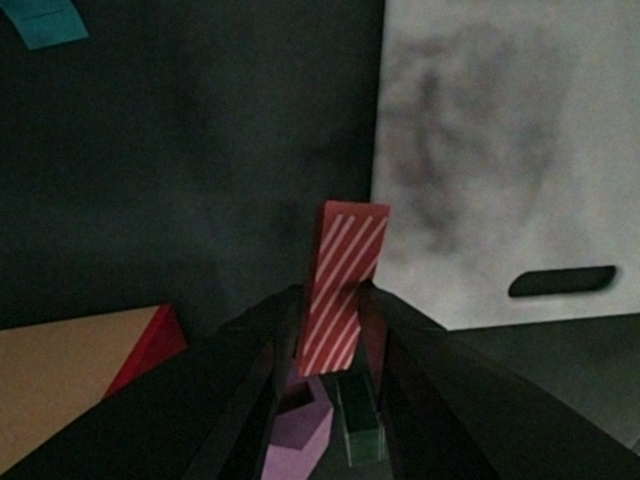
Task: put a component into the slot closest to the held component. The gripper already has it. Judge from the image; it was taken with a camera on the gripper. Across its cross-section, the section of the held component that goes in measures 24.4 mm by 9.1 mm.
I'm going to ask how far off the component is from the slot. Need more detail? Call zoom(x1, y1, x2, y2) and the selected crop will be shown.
zoom(90, 90, 480, 480)
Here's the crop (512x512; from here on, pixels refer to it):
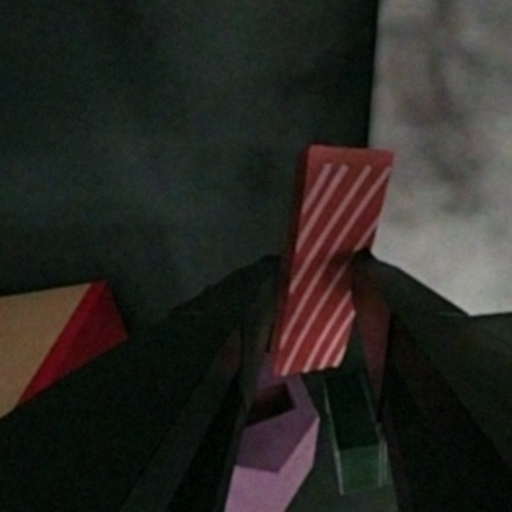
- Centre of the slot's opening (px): (257, 406)
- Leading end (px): (304, 361)
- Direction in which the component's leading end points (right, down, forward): [-0.14, 0.91, 0.40]
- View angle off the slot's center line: 34°
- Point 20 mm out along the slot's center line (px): (258, 371)
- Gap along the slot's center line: 32.6 mm
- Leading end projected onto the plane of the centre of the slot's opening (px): (298, 420)

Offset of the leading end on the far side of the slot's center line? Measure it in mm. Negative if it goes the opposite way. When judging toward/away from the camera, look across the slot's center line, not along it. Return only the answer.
-5.0

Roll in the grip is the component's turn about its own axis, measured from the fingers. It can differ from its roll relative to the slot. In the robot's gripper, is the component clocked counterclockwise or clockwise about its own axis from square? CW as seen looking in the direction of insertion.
Counterclockwise

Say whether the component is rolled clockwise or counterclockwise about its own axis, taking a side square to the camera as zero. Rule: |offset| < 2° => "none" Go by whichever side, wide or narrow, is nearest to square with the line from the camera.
Counterclockwise

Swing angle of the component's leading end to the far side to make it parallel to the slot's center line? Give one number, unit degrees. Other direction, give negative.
-1

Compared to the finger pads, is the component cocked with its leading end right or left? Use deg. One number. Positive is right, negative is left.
-8

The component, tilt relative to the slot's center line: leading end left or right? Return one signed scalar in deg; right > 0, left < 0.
-4

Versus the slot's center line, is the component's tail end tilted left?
No

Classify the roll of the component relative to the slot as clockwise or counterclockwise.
Clockwise

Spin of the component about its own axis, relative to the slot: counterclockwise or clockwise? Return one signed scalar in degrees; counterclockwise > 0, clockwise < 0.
-6
